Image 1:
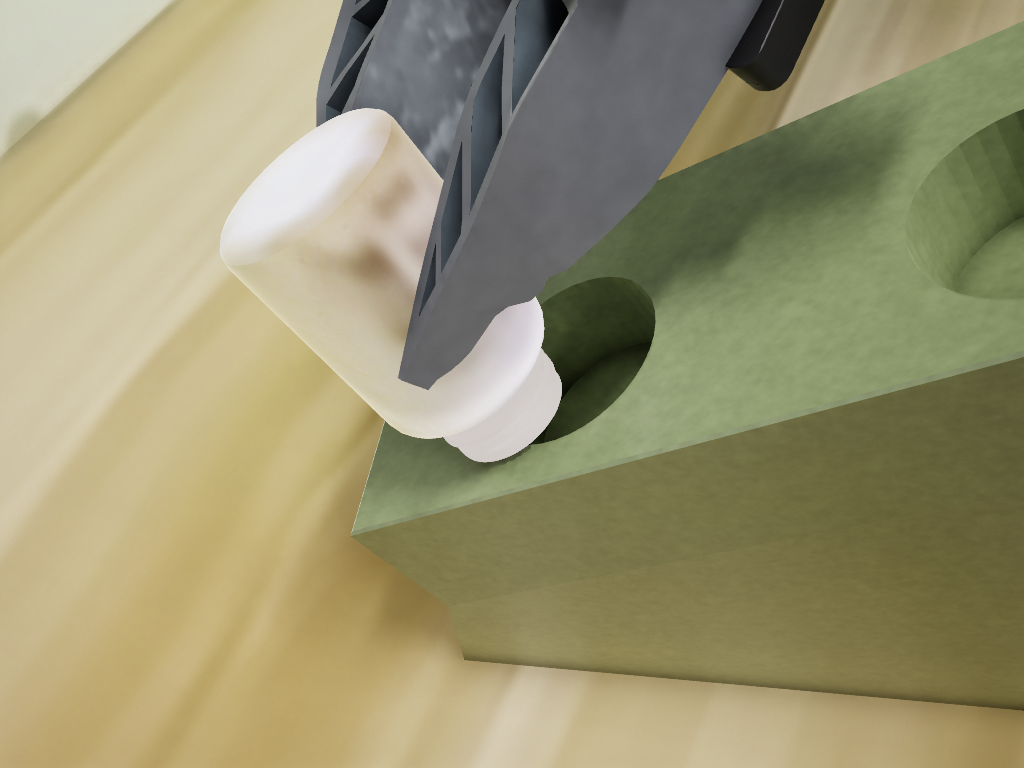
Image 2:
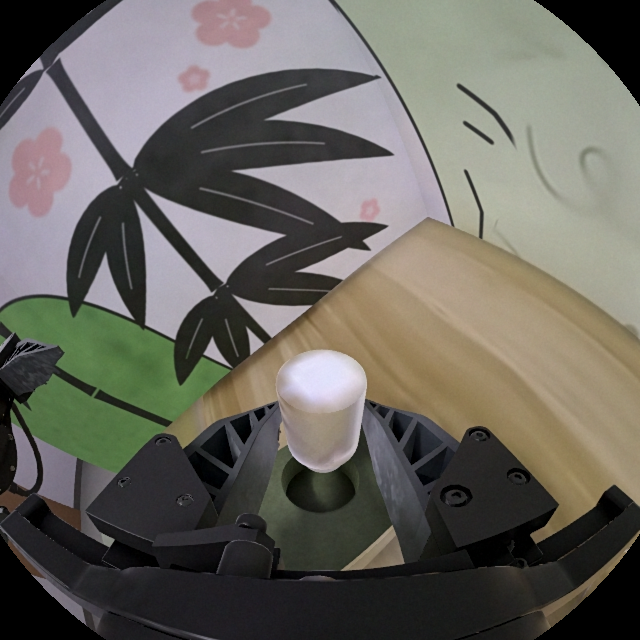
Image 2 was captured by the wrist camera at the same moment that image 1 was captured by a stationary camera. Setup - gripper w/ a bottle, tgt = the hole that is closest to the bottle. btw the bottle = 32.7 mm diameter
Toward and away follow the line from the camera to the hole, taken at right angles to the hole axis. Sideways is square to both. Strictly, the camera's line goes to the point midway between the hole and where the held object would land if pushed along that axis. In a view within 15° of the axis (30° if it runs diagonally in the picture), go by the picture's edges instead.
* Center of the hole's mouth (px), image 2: (320, 478)
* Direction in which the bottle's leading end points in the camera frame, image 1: [0.54, 0.62, 0.57]
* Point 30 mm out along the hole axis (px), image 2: (319, 443)
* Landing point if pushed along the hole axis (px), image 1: (511, 414)
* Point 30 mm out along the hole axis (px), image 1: (461, 247)
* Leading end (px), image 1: (509, 411)
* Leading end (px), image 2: (323, 453)
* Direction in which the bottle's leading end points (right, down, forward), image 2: [0.02, 0.85, 0.53]
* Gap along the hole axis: 0.8 mm
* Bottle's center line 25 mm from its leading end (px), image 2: (322, 426)
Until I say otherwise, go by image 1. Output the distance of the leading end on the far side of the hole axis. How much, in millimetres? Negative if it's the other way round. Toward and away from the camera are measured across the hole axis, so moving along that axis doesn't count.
-0.8
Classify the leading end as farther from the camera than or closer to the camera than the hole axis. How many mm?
0.8 mm closer
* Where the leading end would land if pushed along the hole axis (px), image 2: (323, 454)
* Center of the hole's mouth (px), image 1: (564, 357)
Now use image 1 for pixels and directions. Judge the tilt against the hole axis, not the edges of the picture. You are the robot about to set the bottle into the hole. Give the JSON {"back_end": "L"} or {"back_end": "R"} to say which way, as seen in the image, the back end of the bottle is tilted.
{"back_end": "R"}
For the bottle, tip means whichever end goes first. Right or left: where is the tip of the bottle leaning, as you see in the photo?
left
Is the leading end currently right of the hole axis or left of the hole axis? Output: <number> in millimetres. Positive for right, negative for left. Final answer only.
-13.8
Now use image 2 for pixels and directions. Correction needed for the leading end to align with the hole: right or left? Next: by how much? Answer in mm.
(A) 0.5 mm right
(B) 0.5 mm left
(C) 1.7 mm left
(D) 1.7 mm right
C
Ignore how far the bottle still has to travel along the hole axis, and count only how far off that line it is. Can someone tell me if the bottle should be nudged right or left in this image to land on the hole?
It should be nudged left.
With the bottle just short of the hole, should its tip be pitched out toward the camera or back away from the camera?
Out toward the camera
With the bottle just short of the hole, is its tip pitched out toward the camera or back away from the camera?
Back away from the camera
